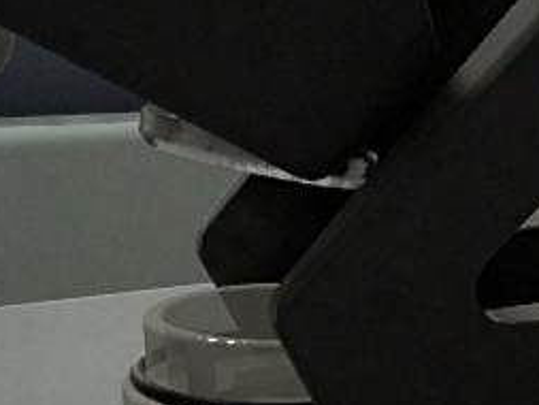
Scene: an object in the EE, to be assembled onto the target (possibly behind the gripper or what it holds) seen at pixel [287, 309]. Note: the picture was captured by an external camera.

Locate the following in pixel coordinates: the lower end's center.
(256,165)
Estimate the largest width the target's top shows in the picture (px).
286 px
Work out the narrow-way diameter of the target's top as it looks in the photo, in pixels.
63 px
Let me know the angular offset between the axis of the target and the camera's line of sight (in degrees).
77 degrees
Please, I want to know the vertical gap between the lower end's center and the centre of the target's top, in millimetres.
12.7 mm
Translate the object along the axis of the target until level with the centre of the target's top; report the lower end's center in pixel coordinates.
(261,311)
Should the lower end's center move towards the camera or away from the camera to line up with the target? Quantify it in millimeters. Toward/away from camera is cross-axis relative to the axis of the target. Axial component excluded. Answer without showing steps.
Away, 0.5 mm
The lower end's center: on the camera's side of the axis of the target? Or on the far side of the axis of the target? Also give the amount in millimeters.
Camera's side, 0.5 mm
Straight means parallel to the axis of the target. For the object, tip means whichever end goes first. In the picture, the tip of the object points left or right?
left
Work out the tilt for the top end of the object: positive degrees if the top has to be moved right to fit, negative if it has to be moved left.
-11°
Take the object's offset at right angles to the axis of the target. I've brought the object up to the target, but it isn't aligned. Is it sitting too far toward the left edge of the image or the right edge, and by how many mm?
The left edge, 2.3 mm
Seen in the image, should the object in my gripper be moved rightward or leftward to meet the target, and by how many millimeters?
Rightward, 2.3 mm
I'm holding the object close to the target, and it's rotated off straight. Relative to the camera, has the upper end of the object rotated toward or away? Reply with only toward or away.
away
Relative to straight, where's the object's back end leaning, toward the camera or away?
It's leaning away from the camera.
